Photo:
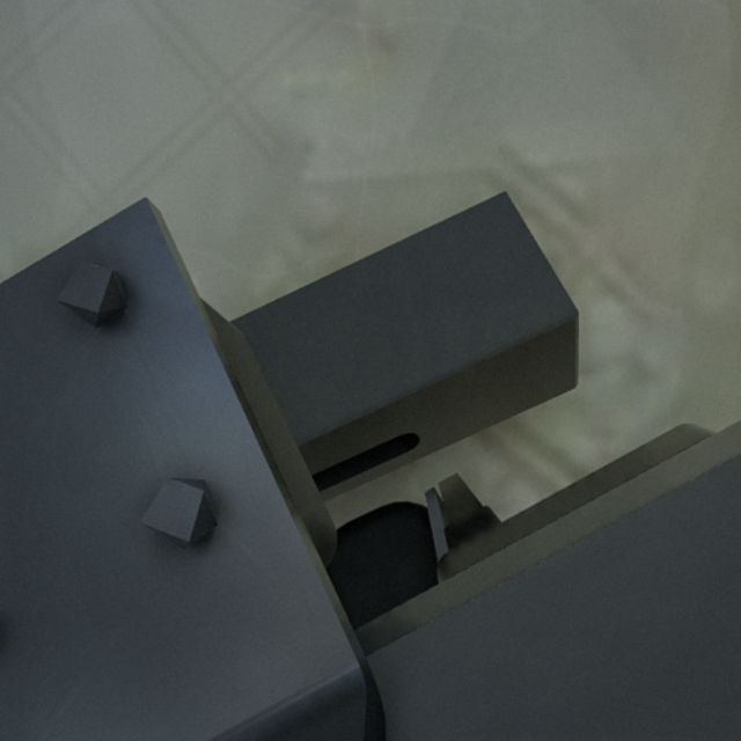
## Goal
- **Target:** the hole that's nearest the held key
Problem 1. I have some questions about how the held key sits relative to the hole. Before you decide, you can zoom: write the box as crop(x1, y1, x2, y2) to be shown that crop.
crop(220, 350, 500, 630)
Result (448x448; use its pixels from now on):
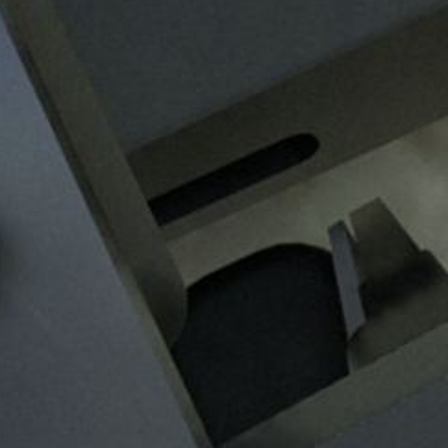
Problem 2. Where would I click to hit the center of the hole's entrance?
(211, 188)
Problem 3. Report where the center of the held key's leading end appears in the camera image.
(234, 263)
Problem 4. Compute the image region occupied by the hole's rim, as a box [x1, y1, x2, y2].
[101, 133, 320, 239]
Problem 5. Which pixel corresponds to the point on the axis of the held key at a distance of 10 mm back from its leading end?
(267, 340)
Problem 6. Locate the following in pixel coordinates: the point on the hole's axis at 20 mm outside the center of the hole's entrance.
(272, 347)
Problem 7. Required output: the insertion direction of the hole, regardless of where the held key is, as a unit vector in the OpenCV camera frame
[-0.35, -0.82, 0.45]
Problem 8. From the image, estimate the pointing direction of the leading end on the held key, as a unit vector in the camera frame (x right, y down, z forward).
[-0.39, -0.84, 0.36]
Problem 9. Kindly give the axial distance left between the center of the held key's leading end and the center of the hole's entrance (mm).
7
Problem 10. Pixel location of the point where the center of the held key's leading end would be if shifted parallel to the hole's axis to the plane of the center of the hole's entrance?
(214, 210)
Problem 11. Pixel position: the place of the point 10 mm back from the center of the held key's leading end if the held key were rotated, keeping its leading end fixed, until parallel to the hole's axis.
(263, 340)
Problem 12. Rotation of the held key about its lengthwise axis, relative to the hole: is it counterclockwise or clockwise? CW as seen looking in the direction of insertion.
clockwise
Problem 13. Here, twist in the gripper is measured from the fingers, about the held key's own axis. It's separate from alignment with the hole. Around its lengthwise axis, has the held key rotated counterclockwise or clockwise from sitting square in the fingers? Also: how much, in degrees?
5° clockwise
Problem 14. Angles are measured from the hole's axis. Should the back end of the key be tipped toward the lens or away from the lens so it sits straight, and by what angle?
Toward the lens, 5°
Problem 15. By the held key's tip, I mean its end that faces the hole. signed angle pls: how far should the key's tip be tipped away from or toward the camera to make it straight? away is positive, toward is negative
+5°
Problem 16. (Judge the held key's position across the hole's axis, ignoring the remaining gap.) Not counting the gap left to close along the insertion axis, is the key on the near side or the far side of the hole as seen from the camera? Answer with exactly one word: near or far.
far
